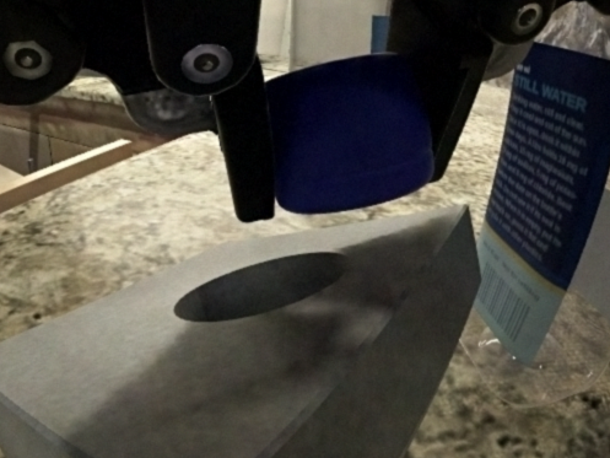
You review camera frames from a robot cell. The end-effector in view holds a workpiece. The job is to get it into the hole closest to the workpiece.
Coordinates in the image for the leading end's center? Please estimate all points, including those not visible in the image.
(357,192)
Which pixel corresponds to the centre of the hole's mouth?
(261,283)
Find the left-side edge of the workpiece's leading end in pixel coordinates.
(279,210)
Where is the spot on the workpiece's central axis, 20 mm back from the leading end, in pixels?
(333,87)
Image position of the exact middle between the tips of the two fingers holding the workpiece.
(333,161)
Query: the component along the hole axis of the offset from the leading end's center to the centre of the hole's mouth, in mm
9.9 mm
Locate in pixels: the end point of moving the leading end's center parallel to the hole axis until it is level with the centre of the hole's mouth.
(369,243)
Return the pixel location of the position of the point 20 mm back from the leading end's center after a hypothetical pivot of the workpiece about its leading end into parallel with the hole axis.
(327,89)
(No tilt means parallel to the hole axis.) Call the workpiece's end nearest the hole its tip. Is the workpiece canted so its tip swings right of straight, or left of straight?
Left
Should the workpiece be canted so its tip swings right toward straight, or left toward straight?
Right
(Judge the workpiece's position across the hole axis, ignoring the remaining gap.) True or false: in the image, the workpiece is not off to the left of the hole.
True
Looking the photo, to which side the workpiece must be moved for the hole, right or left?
Left
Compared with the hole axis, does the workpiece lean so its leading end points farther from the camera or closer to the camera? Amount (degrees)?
Farther, 4 deg
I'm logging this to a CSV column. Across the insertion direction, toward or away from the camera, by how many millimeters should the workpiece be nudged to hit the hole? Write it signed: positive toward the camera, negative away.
7.0
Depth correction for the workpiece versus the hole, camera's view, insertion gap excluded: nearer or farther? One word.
nearer
